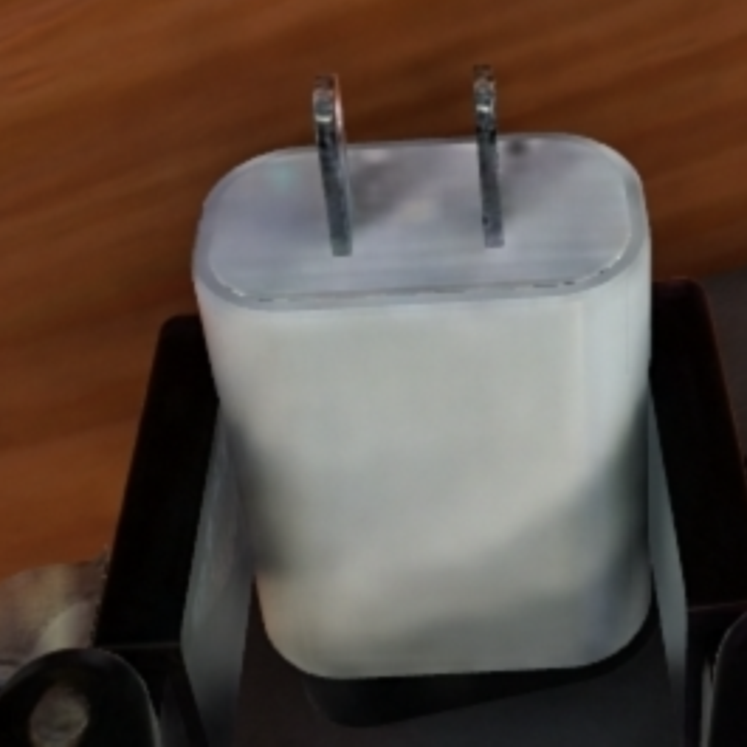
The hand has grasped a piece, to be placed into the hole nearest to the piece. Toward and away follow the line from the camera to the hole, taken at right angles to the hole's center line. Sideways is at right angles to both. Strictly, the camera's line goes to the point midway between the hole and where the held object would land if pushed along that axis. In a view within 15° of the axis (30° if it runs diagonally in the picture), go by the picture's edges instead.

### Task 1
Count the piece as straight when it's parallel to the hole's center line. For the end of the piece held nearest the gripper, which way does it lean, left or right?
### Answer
right
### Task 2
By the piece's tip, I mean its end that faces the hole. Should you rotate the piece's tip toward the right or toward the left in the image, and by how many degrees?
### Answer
Toward the right, 14°
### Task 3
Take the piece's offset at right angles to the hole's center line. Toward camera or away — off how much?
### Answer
3 mm toward the camera.
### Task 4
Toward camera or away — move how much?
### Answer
3 mm away from the camera.
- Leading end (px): [456, 578]
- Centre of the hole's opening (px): [479, 602]
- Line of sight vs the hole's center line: 42 degrees
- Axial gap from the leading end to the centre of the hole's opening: 8 mm
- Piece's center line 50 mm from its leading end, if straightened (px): [266, 216]
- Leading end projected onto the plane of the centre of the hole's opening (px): [480, 624]
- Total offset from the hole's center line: 3 mm
